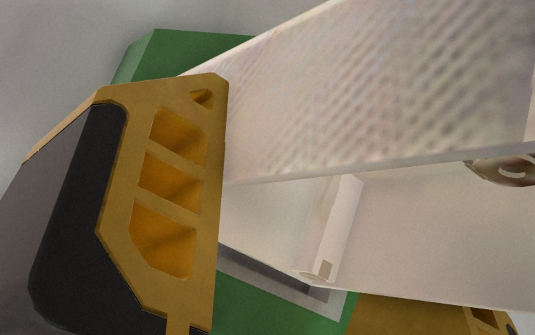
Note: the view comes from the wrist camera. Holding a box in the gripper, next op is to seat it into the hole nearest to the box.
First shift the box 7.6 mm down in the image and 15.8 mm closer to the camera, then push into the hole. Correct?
No. That move goes the wrong way. Shift the box 7.6 mm down in the image and 15.8 mm farther from the camera. Then push it straight in.

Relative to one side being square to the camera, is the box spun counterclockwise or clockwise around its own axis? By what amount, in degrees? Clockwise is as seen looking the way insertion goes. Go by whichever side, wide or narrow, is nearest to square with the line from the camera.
27.5 degrees clockwise

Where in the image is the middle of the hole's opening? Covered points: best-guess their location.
[268, 212]

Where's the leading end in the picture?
[247, 188]

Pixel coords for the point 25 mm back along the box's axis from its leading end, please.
[299, 185]

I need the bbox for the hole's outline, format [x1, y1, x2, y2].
[153, 108, 357, 303]

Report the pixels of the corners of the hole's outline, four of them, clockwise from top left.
[202, 108], [357, 201], [327, 303], [153, 225]

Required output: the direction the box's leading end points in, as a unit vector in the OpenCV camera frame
[-0.56, 0.06, 0.83]

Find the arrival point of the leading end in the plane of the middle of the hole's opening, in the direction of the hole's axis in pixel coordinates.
[226, 189]

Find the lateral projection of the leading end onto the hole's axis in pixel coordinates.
[291, 212]
